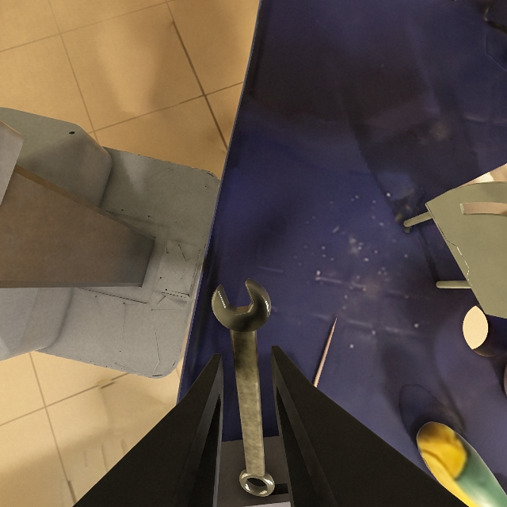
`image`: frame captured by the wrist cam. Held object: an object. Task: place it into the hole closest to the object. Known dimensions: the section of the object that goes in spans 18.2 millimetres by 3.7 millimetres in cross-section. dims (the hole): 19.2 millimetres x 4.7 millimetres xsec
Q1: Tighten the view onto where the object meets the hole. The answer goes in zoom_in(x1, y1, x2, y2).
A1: zoom_in(220, 377, 350, 507)
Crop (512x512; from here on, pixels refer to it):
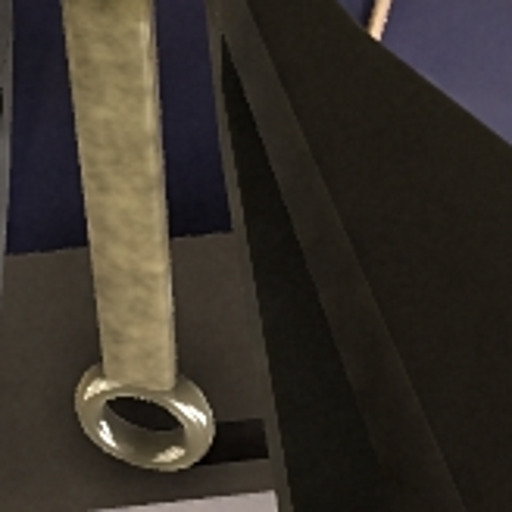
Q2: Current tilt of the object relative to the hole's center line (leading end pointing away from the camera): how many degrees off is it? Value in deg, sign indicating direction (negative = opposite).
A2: +1
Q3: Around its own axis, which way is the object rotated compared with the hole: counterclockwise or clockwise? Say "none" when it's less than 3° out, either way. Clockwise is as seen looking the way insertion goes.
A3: Clockwise
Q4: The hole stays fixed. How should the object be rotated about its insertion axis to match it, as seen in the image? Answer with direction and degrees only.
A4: counterclockwise 14 degrees
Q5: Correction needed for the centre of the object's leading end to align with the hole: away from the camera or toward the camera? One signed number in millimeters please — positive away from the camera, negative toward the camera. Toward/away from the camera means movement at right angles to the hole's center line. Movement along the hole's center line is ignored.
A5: +1.8
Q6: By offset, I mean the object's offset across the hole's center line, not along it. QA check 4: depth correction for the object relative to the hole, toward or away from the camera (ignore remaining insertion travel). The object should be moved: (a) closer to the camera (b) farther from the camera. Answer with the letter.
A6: b
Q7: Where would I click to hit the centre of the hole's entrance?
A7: [214, 443]
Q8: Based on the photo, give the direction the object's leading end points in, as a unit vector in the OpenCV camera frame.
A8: [0.06, 0.94, 0.34]
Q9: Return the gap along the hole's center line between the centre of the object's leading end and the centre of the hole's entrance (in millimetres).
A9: 2.3 mm
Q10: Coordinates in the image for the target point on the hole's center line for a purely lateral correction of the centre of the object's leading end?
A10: [213, 432]
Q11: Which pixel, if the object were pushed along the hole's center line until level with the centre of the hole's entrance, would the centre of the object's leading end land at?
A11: [149, 468]
